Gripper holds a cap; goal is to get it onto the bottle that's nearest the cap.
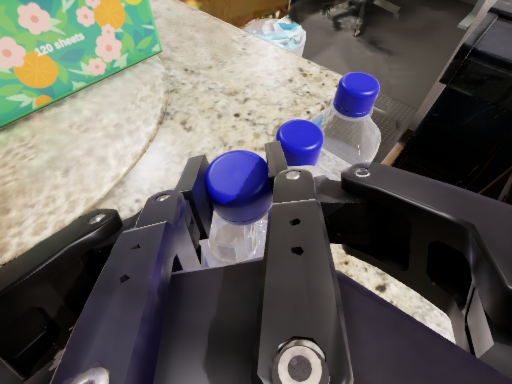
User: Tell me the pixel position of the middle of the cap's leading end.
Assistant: (242, 197)
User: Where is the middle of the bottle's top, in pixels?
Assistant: (230, 225)
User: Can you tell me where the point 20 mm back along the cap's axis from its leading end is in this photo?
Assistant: (235, 173)
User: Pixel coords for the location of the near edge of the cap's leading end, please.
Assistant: (246, 225)
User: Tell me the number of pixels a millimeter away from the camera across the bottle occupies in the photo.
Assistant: 1.9
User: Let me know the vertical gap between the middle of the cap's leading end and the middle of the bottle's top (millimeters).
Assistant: 7.1 mm
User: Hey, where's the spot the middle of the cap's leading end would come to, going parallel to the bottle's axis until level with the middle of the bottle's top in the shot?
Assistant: (243, 205)
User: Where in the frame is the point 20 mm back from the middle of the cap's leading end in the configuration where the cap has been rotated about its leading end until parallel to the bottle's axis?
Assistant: (241, 171)
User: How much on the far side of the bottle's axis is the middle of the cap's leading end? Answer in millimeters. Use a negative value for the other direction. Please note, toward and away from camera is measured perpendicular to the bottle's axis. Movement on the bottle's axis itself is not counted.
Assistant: +10.3
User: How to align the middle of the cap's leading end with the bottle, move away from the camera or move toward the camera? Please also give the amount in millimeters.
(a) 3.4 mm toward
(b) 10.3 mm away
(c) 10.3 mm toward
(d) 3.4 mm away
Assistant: c
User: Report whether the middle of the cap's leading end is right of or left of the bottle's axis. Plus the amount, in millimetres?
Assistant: Right, 7.0 mm
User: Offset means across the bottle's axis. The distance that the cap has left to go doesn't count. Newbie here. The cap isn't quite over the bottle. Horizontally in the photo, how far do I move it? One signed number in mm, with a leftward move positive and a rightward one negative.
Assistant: +7.0 mm
